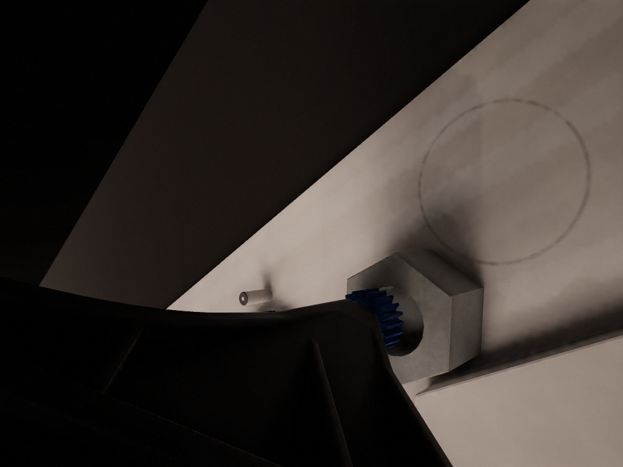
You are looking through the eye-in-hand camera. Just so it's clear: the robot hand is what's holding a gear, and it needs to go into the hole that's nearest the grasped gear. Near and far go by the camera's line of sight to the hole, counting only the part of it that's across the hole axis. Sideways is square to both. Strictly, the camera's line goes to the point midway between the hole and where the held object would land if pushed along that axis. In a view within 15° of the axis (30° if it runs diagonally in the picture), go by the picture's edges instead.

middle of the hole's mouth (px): (392, 321)
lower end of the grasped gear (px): (377, 318)
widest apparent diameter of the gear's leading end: 62 px
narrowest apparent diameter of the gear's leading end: 49 px
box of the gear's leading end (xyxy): [354, 288, 403, 348]
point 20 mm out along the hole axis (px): (359, 330)
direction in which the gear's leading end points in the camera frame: [0.69, 0.01, 0.72]
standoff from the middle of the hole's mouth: 4.4 mm
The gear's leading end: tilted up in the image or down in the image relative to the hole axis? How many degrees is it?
down, 1°
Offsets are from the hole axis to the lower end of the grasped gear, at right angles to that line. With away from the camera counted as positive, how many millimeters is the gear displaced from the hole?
2.7 mm
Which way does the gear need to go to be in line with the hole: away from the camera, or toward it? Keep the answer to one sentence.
It needs to go toward the camera.
